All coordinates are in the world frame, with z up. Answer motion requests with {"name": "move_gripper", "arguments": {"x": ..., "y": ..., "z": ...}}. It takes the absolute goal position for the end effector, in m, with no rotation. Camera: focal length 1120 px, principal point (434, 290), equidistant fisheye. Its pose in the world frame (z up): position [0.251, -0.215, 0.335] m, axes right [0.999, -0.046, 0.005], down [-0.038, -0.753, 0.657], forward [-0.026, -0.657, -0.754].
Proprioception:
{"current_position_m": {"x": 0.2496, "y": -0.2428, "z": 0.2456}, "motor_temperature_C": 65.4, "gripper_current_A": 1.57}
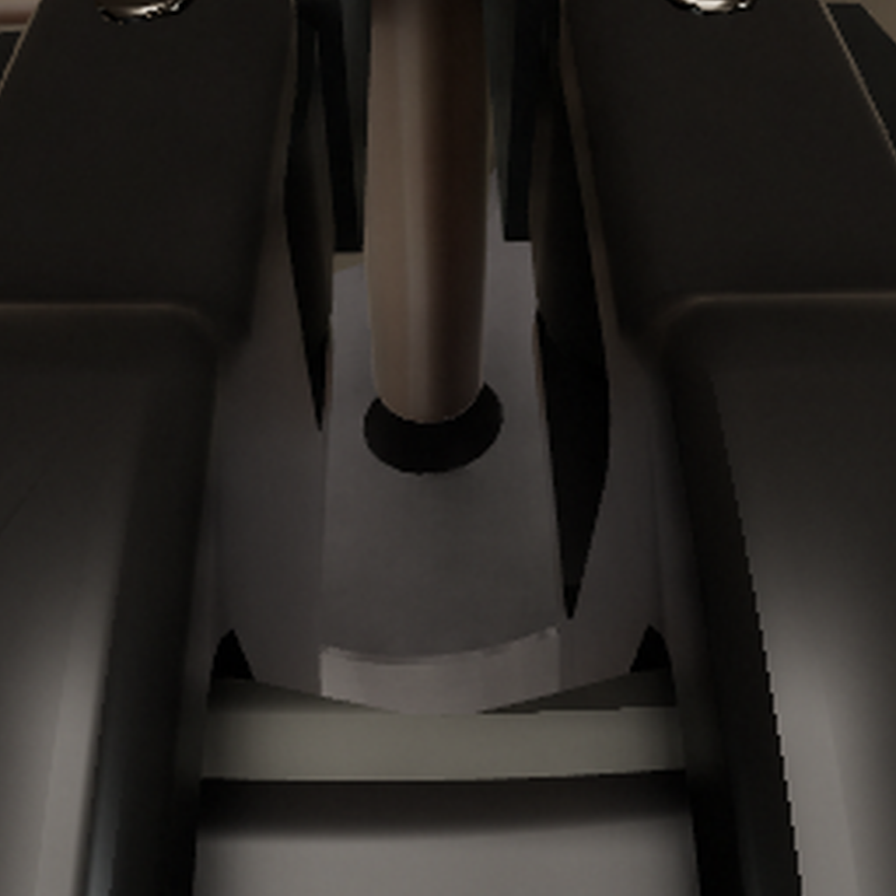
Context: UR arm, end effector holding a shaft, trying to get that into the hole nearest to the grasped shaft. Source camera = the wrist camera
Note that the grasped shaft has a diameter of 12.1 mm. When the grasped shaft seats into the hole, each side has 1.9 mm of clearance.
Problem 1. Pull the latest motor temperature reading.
65.4 C

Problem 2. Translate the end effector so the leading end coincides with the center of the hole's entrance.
{"name": "move_gripper", "arguments": {"x": 0.2499, "y": -0.2470, "z": 0.2472}}
